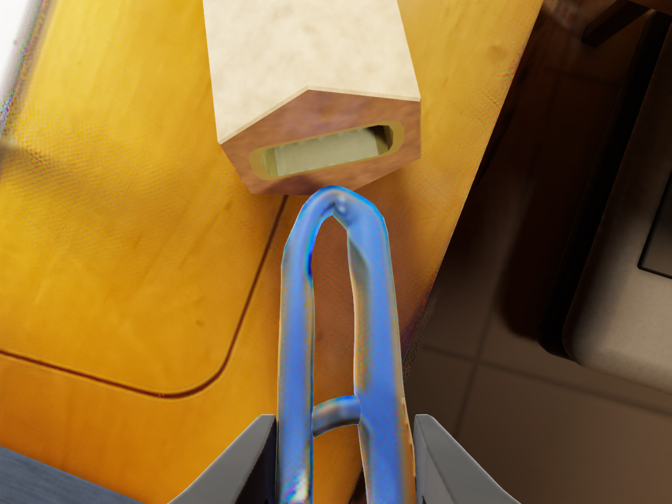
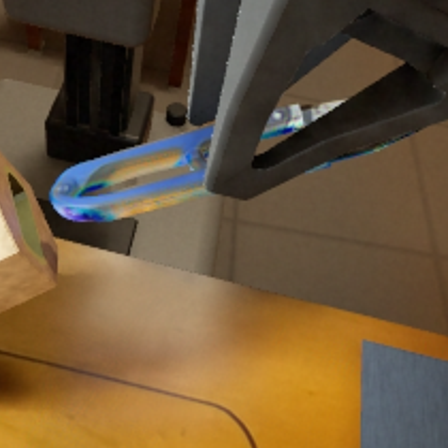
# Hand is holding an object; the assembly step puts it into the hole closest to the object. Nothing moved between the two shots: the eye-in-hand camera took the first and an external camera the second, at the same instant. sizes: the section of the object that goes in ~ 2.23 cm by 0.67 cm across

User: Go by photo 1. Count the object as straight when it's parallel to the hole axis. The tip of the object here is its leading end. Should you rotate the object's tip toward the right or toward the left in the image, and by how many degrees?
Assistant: Toward the left, 8.3°
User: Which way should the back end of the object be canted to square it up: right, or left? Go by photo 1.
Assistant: It should be canted right.
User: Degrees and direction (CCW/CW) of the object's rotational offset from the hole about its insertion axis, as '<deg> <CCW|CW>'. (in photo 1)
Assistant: 7.5 CW
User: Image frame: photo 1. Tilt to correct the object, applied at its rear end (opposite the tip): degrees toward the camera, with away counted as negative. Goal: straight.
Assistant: 5.8°
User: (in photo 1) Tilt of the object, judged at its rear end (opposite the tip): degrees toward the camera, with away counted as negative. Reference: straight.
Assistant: -5.8°
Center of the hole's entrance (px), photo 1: (327, 151)
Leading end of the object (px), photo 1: (334, 188)
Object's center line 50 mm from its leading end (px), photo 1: (339, 447)
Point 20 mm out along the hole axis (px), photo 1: (343, 240)
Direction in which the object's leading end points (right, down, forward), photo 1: [-0.02, -0.97, 0.25]
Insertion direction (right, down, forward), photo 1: [-0.16, -0.92, 0.35]
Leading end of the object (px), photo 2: (52, 201)
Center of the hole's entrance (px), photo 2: (25, 214)
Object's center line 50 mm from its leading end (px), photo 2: (218, 157)
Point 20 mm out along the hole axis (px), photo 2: (87, 185)
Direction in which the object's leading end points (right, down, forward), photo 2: [-0.97, 0.26, -0.01]
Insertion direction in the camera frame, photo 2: [-0.91, 0.42, -0.02]
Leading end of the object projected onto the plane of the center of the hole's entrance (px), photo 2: (25, 214)
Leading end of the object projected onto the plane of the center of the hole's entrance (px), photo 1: (327, 152)
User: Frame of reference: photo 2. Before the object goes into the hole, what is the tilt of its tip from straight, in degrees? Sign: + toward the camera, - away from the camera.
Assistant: -1.5°
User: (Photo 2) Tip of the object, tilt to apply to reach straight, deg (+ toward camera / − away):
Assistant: 1.5°
